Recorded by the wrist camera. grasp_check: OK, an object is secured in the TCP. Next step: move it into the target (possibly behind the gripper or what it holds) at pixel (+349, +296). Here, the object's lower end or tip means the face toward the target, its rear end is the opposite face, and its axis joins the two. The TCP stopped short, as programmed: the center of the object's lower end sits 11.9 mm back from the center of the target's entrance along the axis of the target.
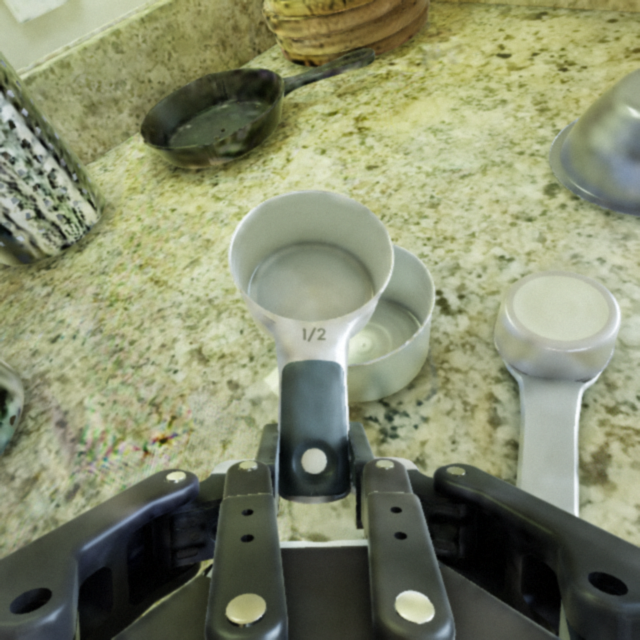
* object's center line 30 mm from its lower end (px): [311, 257]
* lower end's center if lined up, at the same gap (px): [345, 281]
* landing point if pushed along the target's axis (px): [316, 307]
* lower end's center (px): [311, 292]
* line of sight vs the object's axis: 32°
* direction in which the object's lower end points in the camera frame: [-0.02, 0.48, 0.88]
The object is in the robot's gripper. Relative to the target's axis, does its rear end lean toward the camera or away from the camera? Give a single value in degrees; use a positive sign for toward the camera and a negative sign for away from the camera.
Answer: 13
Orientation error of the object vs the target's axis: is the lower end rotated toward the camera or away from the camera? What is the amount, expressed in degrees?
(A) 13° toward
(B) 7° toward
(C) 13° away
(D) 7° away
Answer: C
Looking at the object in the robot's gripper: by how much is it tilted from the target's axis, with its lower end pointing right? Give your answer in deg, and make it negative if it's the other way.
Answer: -12
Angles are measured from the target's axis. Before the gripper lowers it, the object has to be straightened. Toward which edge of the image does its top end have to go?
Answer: Left
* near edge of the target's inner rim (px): [372, 359]
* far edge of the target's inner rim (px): [331, 246]
